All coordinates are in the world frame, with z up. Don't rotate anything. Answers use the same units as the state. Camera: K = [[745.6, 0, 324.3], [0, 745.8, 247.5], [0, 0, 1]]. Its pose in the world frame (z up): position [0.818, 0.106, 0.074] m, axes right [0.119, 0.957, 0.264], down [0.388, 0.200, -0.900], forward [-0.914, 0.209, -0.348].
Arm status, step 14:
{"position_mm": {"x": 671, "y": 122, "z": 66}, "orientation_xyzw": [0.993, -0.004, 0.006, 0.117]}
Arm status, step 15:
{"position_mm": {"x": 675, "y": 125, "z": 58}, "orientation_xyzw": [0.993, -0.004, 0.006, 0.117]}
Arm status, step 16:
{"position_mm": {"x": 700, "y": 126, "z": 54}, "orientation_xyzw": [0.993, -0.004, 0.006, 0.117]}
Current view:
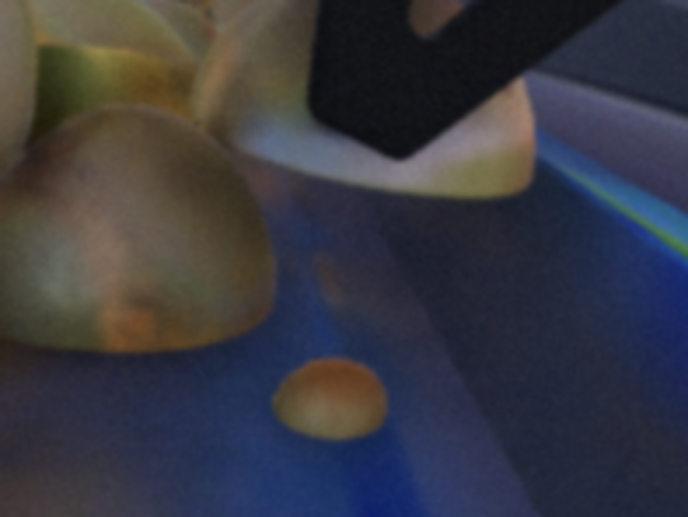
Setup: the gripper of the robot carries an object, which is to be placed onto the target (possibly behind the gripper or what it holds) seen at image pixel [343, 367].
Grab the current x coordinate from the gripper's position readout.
700 mm

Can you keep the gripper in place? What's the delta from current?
{"x": 0, "y": 0, "z": 0}

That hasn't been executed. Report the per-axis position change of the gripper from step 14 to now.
{"x": 29, "y": 4, "z": -12}
